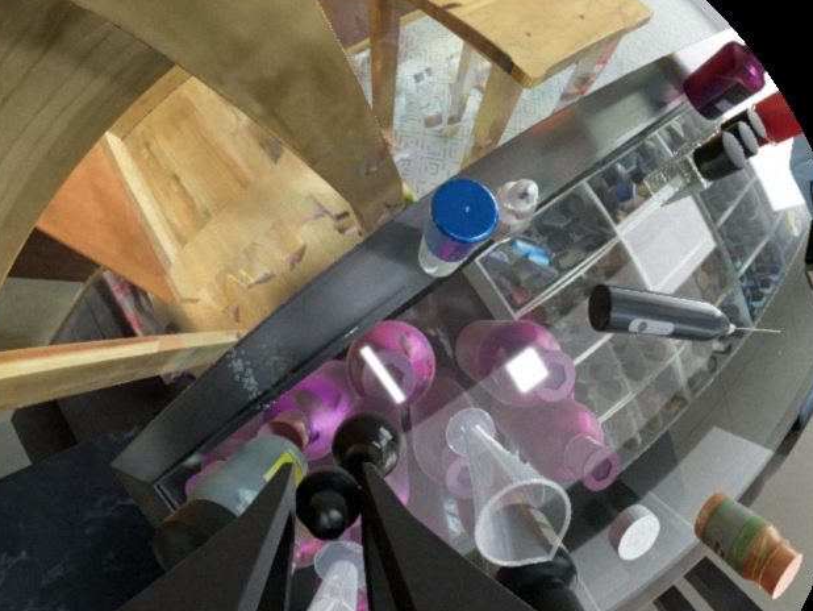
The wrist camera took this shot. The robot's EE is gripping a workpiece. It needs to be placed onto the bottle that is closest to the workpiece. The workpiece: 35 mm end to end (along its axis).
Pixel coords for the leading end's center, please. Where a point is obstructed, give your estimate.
(328, 495)

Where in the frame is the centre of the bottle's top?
(360, 469)

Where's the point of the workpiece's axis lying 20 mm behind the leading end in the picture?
(327, 510)

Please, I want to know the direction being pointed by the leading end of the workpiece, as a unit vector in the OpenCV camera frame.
[-0.03, 0.12, 0.99]

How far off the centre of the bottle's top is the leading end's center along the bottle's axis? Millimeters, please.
31 mm

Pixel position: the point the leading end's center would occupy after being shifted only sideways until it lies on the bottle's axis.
(349, 504)

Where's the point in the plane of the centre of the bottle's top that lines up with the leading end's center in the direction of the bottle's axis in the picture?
(342, 462)

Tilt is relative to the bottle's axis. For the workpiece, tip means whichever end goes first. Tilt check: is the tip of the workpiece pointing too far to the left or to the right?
left

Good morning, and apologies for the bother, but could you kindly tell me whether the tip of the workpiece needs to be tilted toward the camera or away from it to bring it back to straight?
Toward

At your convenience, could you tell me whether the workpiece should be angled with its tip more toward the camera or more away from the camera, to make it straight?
Toward

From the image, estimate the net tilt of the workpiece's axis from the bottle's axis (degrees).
18°
